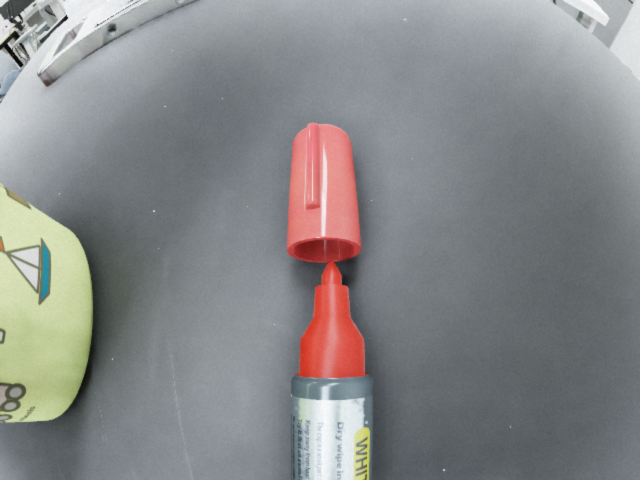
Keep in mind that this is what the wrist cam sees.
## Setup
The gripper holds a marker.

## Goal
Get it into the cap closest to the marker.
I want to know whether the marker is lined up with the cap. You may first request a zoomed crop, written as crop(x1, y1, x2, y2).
crop(260, 210, 490, 440)
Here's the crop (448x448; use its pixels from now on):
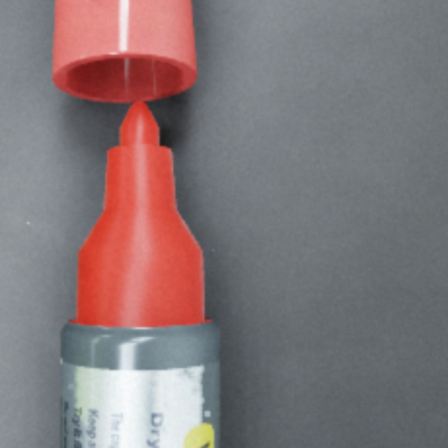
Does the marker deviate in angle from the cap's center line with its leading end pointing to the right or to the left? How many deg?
1 deg right
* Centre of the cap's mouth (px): [124, 81]
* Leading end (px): [139, 101]
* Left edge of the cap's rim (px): [63, 82]
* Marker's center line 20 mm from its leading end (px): [140, 267]
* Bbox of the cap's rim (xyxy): [63, 58, 185, 99]
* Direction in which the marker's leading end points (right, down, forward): [0.00, -0.93, 0.38]
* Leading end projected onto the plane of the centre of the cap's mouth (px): [138, 80]
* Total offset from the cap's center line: 2 mm
